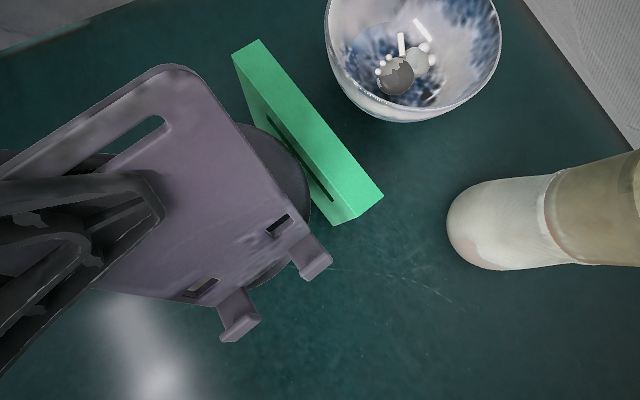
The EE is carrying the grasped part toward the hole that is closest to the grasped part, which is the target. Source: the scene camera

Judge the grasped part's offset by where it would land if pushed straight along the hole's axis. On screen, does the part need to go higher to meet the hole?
No

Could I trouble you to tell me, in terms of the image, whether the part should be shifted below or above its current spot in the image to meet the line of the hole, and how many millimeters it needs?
Below, 3 mm

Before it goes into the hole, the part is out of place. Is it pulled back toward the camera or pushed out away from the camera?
Pulled back

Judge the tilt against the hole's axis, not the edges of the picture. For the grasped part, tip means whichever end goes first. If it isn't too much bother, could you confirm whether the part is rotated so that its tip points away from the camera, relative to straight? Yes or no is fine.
No
